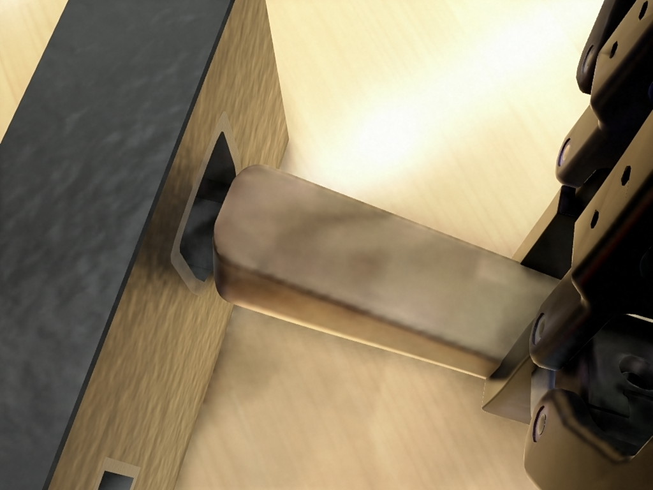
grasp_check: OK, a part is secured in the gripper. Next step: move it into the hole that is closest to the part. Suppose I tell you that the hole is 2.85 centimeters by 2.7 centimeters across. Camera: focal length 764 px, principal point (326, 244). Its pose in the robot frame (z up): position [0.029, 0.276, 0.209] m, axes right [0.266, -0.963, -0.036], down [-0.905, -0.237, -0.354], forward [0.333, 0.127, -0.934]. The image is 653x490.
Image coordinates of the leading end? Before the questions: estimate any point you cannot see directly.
(221, 231)
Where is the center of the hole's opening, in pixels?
(212, 213)
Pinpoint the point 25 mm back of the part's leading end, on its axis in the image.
(330, 262)
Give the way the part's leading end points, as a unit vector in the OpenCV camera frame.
[-0.96, -0.27, 0.07]
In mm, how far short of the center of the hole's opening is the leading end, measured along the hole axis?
1.1 mm
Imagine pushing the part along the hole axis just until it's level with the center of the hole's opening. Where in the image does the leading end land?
(217, 230)
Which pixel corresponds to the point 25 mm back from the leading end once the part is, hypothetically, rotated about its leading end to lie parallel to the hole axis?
(330, 258)
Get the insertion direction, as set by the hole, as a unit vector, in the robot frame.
[0.00, 1.00, 0.00]
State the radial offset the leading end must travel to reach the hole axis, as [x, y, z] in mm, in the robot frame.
[1.0, 0.0, 7.3]
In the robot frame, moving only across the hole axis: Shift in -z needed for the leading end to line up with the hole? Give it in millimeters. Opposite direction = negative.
-7.3
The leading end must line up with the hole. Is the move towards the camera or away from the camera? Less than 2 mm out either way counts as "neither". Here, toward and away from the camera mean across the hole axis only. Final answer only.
Towards
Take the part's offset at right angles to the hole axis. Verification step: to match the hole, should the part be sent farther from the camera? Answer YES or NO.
NO
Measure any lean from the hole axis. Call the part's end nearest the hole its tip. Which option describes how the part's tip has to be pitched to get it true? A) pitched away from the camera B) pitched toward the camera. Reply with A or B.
A
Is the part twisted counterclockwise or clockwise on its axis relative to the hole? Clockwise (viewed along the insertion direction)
Clockwise
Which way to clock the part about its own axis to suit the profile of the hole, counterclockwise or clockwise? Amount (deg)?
10 degrees counterclockwise
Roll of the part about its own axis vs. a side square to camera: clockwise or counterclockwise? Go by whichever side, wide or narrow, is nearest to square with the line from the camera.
Clockwise
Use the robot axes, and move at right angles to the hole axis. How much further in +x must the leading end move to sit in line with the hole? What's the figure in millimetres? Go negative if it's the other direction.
1.0
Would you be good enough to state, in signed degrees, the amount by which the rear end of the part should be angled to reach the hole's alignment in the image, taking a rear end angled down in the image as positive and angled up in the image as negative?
-2°
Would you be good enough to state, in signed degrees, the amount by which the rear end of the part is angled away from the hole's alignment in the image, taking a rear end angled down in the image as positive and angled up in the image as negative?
+2°
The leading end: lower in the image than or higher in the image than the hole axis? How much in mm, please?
3.3 mm lower
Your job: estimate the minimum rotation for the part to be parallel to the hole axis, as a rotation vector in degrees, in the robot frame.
[-4, 0, 1]
